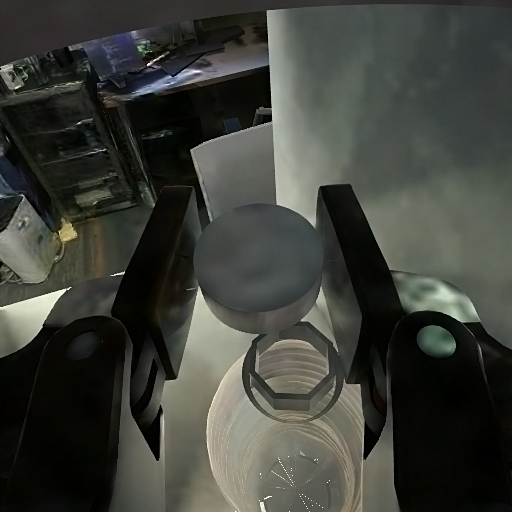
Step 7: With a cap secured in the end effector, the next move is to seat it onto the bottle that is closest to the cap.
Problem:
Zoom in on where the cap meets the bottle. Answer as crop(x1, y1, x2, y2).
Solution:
crop(120, 210, 420, 510)
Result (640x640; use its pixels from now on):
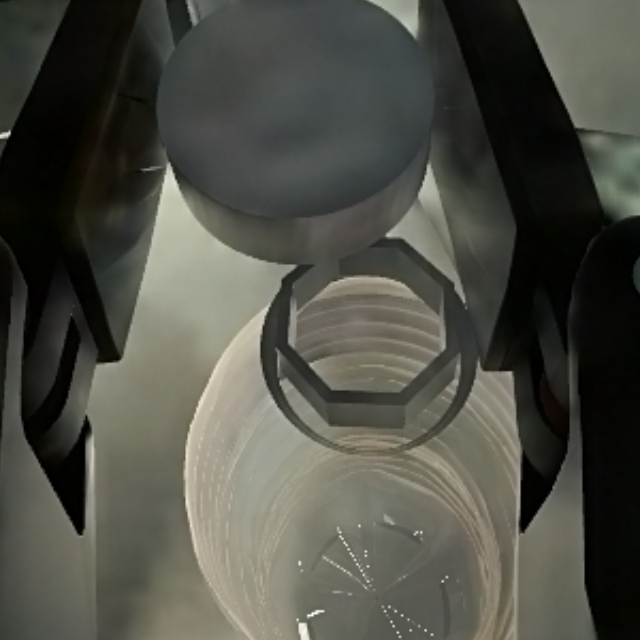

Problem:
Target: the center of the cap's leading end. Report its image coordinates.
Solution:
(300, 145)

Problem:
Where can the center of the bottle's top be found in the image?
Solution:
(366, 314)

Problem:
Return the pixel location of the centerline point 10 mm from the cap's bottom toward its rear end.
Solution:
(294, 95)

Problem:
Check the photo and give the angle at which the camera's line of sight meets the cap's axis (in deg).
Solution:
30

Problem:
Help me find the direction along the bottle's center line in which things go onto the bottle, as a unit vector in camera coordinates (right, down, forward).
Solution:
[0.09, 0.65, 0.76]

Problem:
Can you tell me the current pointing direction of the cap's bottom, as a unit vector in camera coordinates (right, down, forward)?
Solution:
[0.07, 0.55, 0.84]

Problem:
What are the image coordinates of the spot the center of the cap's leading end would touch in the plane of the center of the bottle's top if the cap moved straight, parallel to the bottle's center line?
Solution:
(311, 235)

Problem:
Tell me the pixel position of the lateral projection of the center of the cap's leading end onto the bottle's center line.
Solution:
(363, 230)

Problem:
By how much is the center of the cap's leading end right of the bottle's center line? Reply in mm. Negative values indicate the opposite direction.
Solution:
-5.8

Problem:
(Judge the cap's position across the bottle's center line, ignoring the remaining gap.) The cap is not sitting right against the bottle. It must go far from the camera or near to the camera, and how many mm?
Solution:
Near to the camera, by 11.3 mm.

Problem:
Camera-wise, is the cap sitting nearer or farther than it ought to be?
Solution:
farther

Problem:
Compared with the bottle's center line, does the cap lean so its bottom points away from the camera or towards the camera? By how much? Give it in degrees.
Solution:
7° away

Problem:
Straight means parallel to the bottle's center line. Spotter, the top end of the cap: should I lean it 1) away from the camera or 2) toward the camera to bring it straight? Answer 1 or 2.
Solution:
1
